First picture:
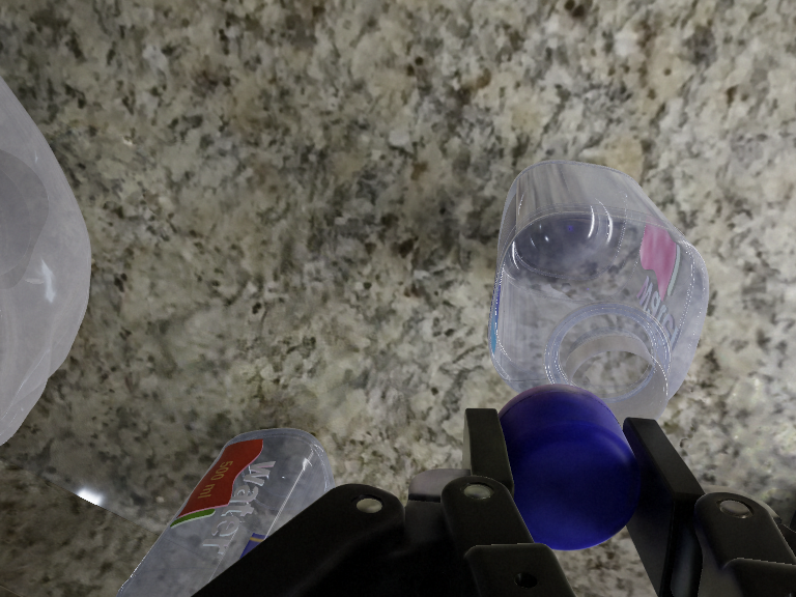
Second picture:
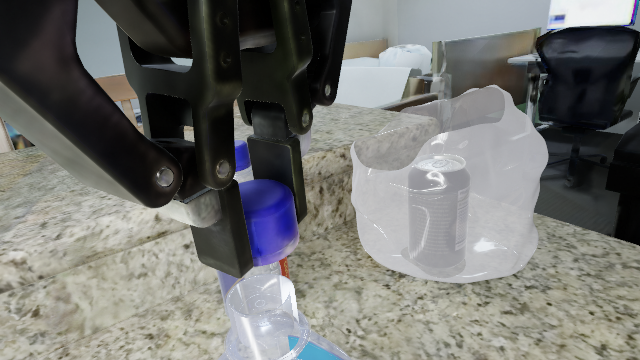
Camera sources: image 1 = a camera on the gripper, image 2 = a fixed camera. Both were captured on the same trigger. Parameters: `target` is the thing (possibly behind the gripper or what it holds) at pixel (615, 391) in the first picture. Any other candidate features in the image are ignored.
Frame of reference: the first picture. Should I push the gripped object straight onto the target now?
No. Swing the gripped object's rear end 6° left and 2° to the far side, pivoting on its leading end. Move the gripped object 16.3 mm right and 4.8 mm to the near side. Then guide it straight on.
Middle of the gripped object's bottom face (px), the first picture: (554, 444)
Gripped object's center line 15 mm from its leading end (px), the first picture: (564, 477)
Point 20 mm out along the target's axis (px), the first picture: (627, 433)
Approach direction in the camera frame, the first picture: [0.15, -0.32, 0.93]
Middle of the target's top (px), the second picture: (260, 293)
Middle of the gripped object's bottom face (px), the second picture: (261, 241)
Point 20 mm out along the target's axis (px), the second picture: (251, 247)
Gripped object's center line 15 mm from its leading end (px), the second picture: (255, 209)
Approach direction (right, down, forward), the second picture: [0.09, 0.92, 0.37]
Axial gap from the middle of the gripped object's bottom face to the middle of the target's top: 12.3 mm
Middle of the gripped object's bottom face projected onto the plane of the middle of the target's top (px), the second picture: (265, 266)
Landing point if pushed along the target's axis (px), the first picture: (551, 419)
